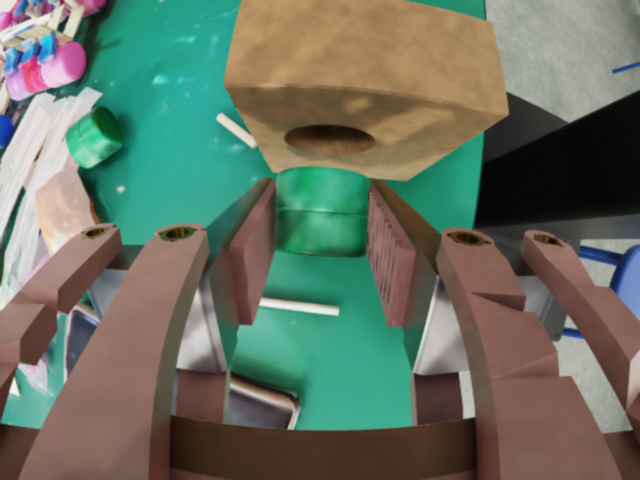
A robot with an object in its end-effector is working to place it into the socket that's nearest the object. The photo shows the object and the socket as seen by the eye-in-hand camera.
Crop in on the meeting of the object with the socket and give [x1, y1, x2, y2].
[190, 60, 440, 310]
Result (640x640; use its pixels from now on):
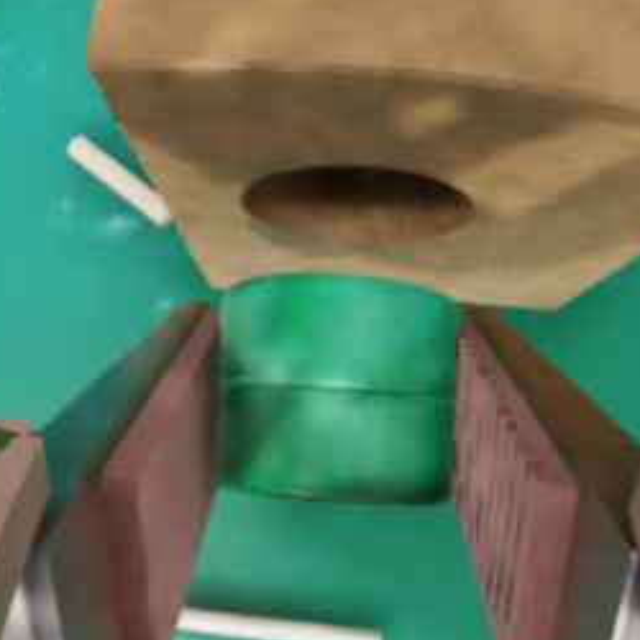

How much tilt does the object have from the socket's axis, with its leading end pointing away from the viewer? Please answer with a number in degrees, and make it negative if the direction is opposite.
-1

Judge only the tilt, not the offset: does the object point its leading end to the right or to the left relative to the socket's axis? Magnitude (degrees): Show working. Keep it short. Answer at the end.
Leading end at (342, 297)
20 mm back along its center line: (332, 447)
If it were straight, that would be at (334, 447)
The difference has a component of 2.5 px to the left
At about 7.66 px/mm, that's 2.5 / 7.66 = 0.3 mm
Its back end leans asin(0.3 / 20) = 1° that way, so its leading end points to the right
Answer: 1 deg right

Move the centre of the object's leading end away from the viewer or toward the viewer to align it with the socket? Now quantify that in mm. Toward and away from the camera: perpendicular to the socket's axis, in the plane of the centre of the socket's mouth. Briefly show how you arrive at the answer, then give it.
Leading end at (342, 297), socket at (358, 208)
Gap along the axis ≈ 14.5 mm
Pushed straight in, it lands at (347, 194)
Its miss has a component of 13.1 px toward the viewer
Scale that way ≈ 2.33 px/mm
Offset = 13.1 / 2.33 = 5.6 mm
Answer: 5.6 mm away
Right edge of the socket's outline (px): (474, 216)
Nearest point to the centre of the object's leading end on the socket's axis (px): (353, 306)
